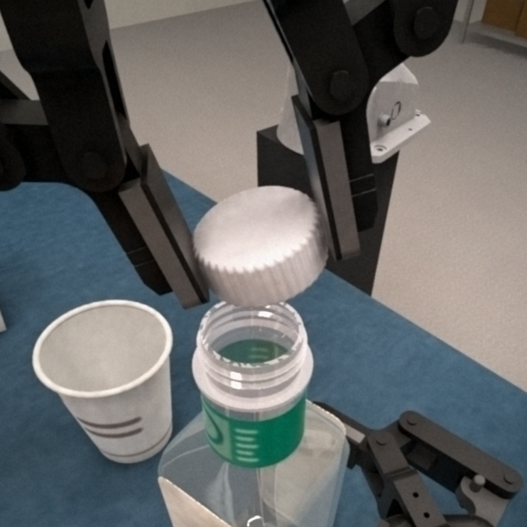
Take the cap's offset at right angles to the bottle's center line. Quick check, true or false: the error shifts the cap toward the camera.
False
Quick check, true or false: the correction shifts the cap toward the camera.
True
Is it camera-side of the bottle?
No.
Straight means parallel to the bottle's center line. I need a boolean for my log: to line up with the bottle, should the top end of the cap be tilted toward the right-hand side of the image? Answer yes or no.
yes
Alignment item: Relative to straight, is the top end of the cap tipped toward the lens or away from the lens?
The top end is tipped 4° toward the lens.
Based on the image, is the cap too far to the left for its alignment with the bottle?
No
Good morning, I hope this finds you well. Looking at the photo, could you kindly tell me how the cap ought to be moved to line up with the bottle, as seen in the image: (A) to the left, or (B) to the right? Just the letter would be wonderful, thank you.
A
